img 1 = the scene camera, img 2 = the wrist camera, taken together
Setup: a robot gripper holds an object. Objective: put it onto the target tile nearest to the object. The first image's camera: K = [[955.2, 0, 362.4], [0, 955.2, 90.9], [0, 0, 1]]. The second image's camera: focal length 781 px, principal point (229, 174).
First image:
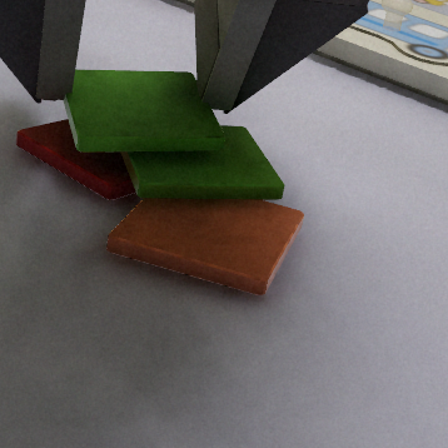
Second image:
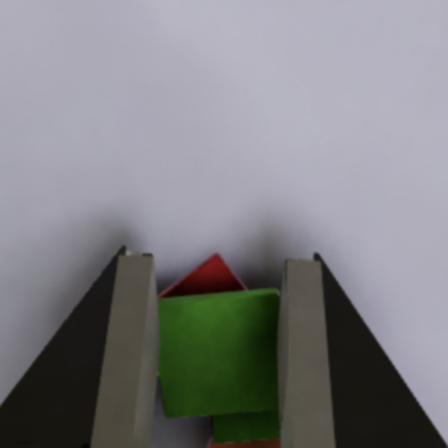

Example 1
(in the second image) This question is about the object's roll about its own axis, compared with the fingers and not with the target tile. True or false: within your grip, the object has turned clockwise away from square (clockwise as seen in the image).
False
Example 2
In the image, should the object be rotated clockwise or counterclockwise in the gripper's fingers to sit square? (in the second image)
clockwise
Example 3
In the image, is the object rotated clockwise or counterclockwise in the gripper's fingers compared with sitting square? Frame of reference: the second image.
counterclockwise
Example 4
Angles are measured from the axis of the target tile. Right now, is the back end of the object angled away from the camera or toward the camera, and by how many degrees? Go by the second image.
Away from the camera, 6 degrees
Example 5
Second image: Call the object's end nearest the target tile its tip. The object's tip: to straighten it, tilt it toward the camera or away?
Away, by 6°.
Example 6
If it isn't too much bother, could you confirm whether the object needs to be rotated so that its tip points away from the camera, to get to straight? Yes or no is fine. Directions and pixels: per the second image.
Yes
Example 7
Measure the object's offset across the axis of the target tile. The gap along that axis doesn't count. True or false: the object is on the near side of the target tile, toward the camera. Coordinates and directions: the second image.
True
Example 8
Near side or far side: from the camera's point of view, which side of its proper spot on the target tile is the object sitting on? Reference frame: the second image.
Near side
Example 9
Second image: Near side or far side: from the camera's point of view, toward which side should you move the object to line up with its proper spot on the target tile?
Far side
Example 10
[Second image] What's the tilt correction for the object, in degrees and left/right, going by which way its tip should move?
2° left
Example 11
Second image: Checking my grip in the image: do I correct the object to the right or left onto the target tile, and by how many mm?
Right, 9.4 mm
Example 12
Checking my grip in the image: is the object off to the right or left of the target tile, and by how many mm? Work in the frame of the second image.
Left, 9.4 mm
